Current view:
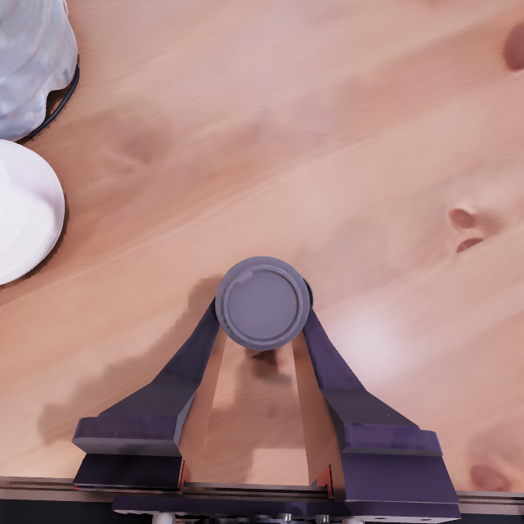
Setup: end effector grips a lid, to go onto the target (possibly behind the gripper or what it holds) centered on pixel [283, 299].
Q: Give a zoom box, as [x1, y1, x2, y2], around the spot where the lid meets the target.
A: [190, 210, 360, 380]
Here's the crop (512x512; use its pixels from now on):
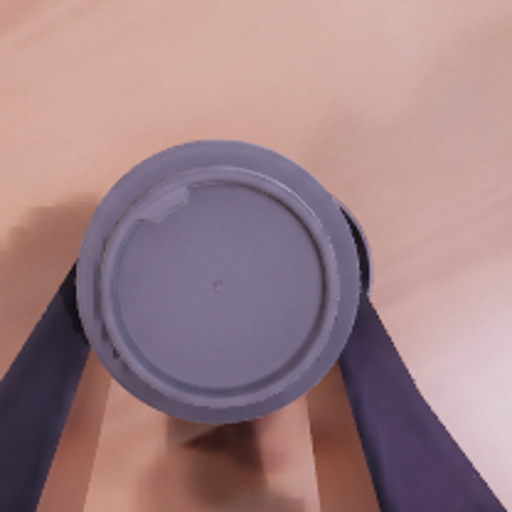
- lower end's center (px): [218, 279]
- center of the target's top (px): [280, 270]
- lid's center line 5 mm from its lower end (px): [219, 285]
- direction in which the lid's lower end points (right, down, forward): [-0.03, -0.03, 1.00]
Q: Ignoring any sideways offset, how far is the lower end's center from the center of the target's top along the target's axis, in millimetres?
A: Can't tell exactly from nearly end-on: roughly 28 to 46 mm. A side view would help.
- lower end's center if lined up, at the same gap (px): [297, 246]
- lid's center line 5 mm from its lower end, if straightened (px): [218, 276]
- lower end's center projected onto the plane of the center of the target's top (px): [217, 297]
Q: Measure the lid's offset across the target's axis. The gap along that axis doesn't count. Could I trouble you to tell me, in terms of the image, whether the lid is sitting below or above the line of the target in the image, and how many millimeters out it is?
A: Below, 4.3 mm
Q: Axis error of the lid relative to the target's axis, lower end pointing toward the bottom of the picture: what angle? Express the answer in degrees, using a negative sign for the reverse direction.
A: -13
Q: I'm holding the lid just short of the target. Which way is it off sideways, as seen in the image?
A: Left.
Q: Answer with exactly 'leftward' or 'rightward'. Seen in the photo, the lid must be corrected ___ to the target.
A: rightward
